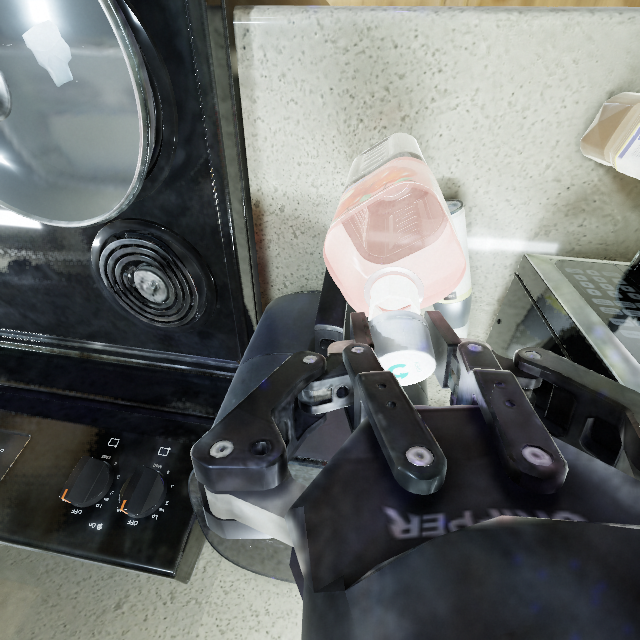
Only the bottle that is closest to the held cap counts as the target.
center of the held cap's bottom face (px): [395, 330]
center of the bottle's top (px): [393, 316]
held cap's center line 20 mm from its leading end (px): [401, 364]
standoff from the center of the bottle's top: 7.0 mm
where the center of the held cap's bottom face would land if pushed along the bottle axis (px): [395, 322]
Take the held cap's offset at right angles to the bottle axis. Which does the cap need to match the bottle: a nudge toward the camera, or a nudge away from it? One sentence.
It needs a nudge toward the camera.
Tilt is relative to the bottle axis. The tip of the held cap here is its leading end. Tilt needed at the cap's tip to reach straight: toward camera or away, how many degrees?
Away, 14°
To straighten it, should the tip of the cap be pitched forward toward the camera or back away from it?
The tip should be pitched back away from the camera.
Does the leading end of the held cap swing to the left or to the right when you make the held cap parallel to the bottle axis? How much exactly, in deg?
right, 7 degrees
